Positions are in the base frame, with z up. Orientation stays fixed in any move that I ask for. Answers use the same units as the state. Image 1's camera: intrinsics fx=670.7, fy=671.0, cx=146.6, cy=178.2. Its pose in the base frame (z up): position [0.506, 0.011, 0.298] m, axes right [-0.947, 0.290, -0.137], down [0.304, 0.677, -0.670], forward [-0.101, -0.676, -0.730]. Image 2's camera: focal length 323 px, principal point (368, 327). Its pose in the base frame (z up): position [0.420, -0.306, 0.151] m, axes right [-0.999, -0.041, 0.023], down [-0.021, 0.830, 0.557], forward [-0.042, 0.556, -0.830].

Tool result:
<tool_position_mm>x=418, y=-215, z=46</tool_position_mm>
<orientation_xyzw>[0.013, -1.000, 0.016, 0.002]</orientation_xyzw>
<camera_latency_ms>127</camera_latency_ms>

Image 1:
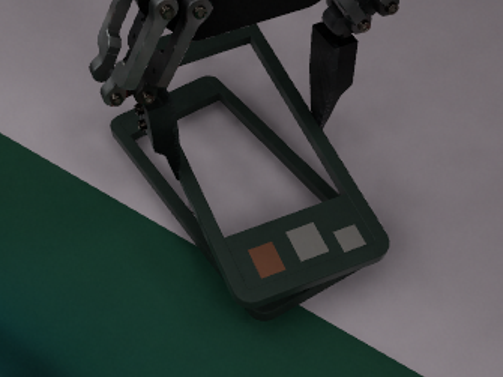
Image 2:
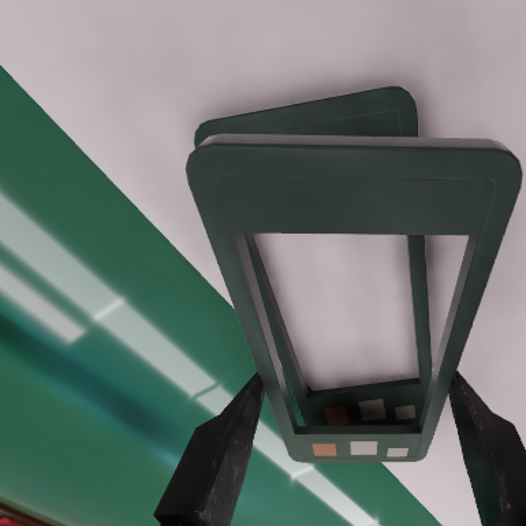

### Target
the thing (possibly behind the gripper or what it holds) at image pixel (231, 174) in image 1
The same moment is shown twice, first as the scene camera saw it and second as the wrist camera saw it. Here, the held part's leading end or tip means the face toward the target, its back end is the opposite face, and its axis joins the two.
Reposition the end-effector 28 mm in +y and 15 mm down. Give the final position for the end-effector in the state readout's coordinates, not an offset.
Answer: x=418, y=-187, z=31
